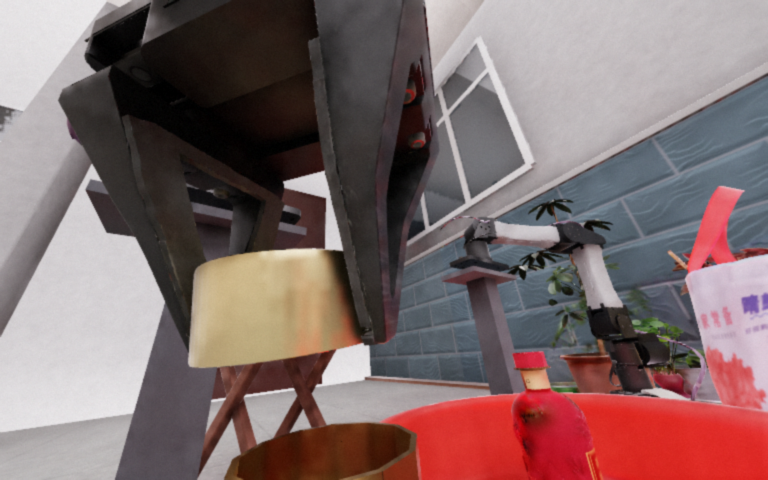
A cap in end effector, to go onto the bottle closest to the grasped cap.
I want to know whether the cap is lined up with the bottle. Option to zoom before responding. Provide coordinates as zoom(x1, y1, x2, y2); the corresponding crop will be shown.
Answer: zoom(90, 40, 530, 480)
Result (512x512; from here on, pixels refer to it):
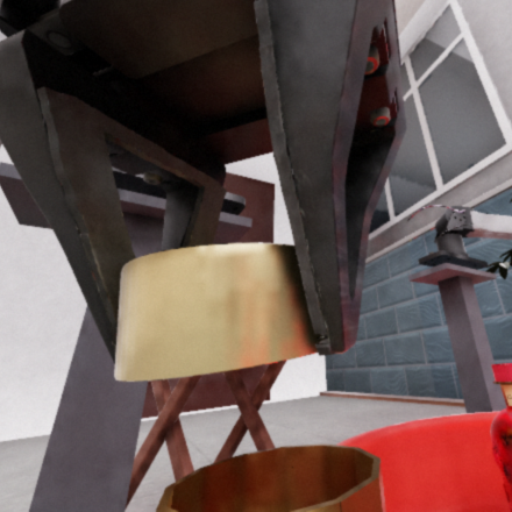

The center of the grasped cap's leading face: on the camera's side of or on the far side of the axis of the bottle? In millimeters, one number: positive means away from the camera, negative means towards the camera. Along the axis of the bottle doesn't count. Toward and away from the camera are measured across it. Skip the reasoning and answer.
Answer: 5.3

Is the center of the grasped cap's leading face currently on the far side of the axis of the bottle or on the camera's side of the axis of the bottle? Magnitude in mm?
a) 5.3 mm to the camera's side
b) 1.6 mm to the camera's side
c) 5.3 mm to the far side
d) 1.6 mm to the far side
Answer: c

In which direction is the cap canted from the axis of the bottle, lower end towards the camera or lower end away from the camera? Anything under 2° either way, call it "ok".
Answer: Away

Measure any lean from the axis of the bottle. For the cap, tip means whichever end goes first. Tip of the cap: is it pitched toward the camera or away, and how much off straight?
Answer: Away, 7°

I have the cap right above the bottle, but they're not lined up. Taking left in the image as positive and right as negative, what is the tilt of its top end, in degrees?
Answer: 4°

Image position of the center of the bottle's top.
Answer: [278, 471]

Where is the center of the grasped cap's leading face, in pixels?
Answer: [239, 357]

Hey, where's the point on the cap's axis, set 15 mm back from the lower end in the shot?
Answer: [238, 294]

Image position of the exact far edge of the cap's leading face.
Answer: [243, 350]

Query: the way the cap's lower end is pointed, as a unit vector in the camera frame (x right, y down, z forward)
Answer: [0.12, 0.95, -0.28]

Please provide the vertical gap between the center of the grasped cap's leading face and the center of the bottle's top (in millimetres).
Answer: 22.0

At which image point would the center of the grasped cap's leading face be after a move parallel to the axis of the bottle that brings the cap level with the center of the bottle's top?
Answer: [232, 471]

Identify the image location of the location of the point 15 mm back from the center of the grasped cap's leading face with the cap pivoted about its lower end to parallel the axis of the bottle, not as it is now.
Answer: [243, 295]

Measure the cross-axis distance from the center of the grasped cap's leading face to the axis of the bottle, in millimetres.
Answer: 10.6
